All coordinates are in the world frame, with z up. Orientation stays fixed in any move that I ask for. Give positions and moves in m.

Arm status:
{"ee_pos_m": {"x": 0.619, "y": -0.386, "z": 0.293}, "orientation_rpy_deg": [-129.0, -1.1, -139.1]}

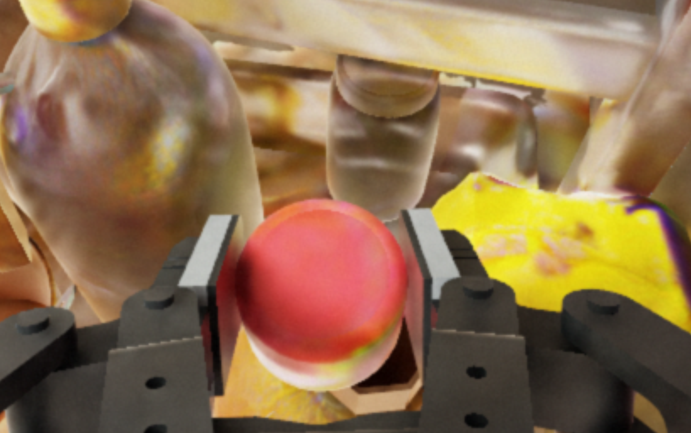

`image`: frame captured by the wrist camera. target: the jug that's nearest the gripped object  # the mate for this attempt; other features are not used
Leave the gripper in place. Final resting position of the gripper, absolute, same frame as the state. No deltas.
{"x": 0.619, "y": -0.386, "z": 0.293}
